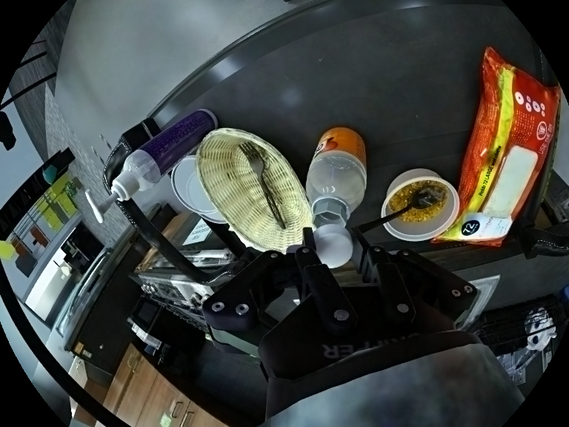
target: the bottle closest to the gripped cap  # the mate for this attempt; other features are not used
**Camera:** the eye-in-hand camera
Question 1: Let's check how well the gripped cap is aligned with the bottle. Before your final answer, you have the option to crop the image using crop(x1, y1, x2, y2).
crop(270, 200, 370, 300)
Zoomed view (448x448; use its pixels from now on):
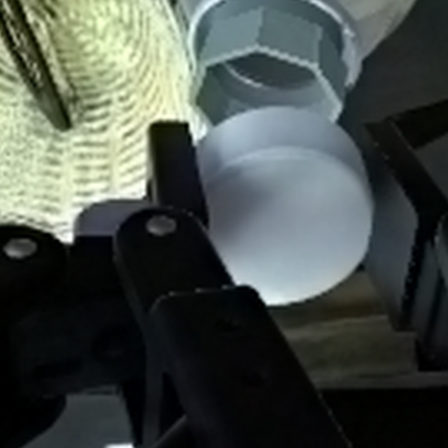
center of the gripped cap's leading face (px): x=272, y=187
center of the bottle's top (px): x=264, y=105
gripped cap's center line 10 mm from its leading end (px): x=277, y=220
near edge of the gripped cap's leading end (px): x=282, y=105
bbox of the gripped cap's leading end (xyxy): [178, 106, 364, 259]
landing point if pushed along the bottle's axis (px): x=279, y=145
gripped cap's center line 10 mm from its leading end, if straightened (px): x=264, y=231
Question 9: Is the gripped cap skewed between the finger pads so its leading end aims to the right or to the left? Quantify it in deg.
right, 3.3 deg
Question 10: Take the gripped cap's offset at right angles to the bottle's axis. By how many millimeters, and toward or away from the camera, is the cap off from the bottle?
10.0 mm away from the camera.
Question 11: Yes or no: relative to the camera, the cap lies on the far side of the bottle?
Yes
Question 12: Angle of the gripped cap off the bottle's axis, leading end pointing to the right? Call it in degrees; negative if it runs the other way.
-10.7
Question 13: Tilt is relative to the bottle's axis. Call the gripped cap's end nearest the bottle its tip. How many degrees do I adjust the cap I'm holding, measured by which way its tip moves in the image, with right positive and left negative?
10.7°
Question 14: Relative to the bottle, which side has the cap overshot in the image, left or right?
Right
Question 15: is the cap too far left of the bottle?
no
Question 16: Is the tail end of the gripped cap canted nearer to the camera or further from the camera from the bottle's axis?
nearer
